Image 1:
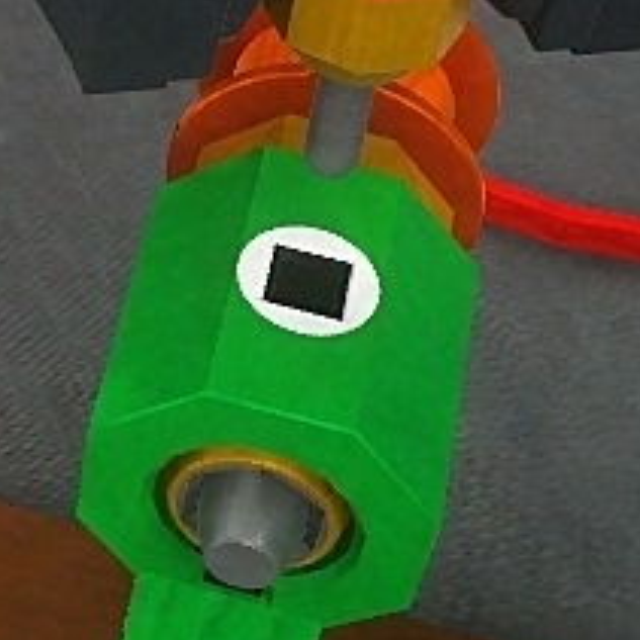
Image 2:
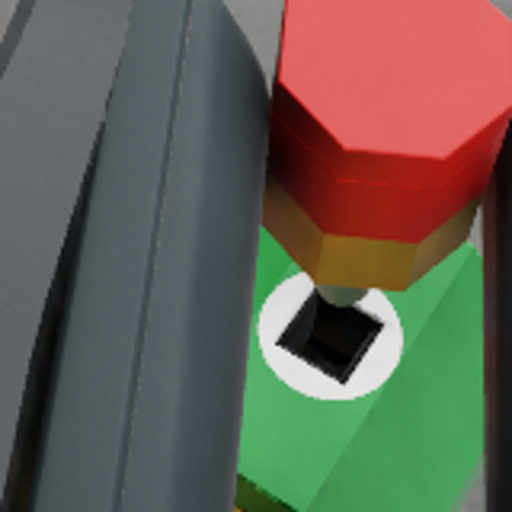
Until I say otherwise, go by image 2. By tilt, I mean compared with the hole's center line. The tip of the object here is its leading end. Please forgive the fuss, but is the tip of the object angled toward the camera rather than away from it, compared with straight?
No
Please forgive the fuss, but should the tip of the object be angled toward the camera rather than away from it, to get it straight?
Yes
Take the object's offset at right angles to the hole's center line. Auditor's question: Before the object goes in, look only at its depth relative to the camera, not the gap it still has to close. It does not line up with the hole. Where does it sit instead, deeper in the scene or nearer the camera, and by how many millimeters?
Nearer the camera, 2.9 mm
